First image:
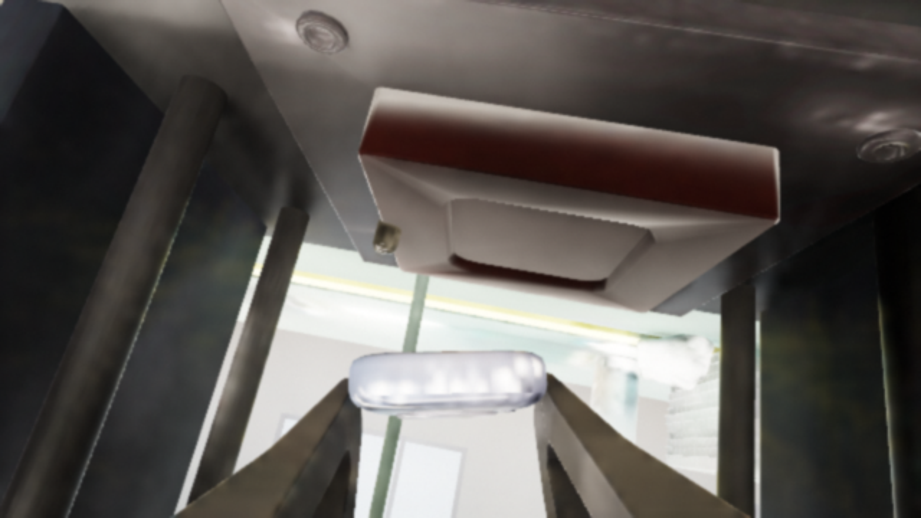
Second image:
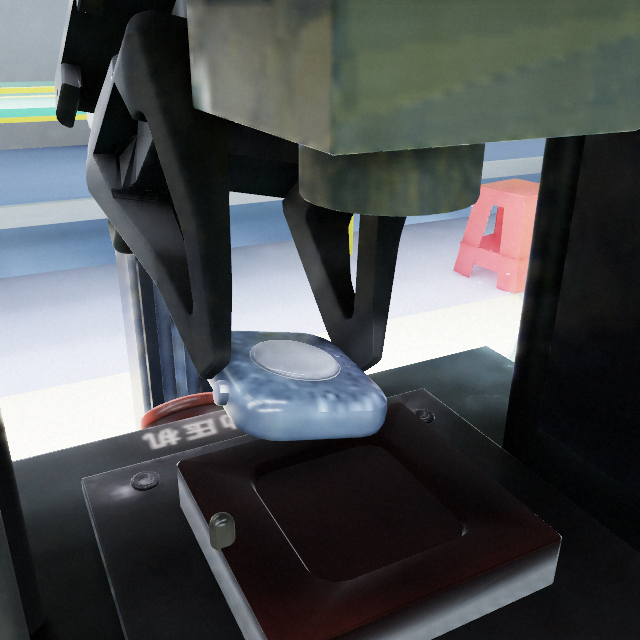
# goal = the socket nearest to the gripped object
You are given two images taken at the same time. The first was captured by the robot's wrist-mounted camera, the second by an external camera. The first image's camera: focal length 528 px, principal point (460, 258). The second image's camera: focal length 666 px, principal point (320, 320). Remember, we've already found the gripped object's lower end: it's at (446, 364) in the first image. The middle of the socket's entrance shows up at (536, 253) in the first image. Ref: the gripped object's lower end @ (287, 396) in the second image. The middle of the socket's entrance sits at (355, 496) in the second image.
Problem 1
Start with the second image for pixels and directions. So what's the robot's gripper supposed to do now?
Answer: Swing the gripped object's back end 11° to the left and 5° toward the viewer, pivoting on its leading end. Move the gripped object 18.3 mm to the right and 1.8 mm away from the viewer. Then guide it straight in.
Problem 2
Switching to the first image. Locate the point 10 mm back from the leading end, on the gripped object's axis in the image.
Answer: (446, 410)
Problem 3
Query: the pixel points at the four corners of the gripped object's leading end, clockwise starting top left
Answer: (344, 351), (552, 348), (515, 372), (370, 375)
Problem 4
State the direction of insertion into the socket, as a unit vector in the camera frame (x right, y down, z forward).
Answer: [0.18, -0.93, 0.32]
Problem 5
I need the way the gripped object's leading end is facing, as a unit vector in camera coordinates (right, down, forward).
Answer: [-0.03, -0.95, 0.31]
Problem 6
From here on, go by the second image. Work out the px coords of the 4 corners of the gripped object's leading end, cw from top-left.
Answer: (192, 359), (319, 360), (394, 439), (242, 446)
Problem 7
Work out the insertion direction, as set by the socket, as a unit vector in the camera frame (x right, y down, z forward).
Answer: [-0.01, 0.92, 0.40]
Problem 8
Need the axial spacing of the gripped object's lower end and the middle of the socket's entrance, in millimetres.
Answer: 32.3
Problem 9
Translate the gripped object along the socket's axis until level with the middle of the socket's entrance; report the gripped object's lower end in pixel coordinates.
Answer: (288, 499)
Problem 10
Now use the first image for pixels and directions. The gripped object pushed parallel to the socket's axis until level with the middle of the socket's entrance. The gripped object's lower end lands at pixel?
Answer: (471, 232)
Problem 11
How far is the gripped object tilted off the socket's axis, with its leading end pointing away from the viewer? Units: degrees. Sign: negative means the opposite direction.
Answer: -1
